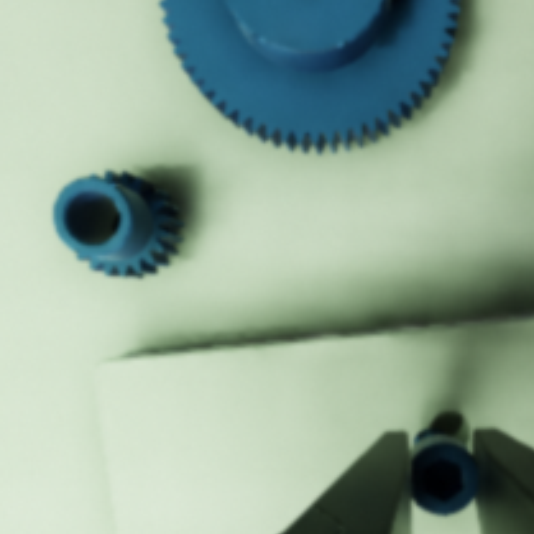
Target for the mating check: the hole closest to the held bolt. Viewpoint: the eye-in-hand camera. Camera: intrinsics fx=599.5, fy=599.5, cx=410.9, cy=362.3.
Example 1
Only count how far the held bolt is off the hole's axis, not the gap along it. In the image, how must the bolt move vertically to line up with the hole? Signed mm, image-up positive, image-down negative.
+3 mm

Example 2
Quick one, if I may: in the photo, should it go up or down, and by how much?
Up, 3 mm

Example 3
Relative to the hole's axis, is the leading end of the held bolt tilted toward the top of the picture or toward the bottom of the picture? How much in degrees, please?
down, 2 degrees

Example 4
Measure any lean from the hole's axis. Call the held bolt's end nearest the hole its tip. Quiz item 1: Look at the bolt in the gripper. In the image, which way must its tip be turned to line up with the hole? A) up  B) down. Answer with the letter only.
A

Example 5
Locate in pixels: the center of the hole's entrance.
[450, 431]

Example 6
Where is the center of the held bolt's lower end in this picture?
[431, 445]

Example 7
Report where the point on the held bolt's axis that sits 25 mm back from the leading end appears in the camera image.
[441, 475]

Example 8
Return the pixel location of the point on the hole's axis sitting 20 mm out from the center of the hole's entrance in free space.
[460, 454]

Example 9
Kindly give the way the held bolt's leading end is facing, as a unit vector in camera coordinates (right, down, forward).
[-0.03, -0.07, 1.00]

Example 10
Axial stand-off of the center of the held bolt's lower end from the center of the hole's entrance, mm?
Unclear when looking along the axis: about 0 to 10 mm. A look from the side would settle it.

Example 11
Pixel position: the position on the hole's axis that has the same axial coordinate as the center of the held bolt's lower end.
[450, 432]

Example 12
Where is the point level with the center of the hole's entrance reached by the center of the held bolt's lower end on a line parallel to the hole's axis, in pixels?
[431, 444]
